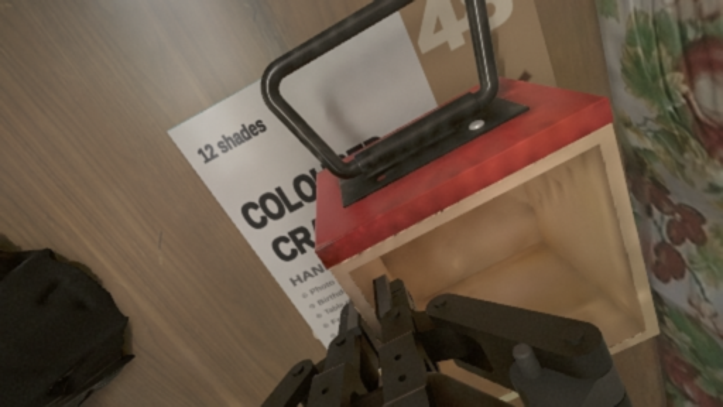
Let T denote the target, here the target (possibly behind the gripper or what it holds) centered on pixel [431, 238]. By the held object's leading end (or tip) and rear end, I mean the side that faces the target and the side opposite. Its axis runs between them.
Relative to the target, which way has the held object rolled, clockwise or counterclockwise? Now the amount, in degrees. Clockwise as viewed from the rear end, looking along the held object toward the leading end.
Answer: counterclockwise, 1.2°
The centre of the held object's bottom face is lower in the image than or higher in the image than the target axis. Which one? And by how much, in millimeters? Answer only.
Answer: higher, 25 mm
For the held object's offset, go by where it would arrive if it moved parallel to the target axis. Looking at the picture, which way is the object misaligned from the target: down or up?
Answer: Up
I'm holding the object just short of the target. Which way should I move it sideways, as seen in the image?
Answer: Left.
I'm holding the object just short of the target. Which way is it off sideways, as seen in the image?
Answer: Right.
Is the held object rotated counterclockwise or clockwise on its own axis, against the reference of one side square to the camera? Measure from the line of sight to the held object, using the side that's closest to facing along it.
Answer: clockwise
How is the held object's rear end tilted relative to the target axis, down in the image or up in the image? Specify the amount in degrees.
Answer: down, 1.4°
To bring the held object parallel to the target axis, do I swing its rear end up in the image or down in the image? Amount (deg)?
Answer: up, 1.4°
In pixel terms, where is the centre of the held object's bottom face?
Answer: (443, 208)
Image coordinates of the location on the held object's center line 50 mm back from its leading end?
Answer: (472, 248)
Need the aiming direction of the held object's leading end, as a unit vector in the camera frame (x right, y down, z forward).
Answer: [-0.10, -0.40, 0.91]
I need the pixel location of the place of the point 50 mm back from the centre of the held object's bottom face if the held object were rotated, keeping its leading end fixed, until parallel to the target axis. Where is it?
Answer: (472, 246)
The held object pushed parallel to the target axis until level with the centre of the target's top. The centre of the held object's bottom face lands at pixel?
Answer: (439, 204)
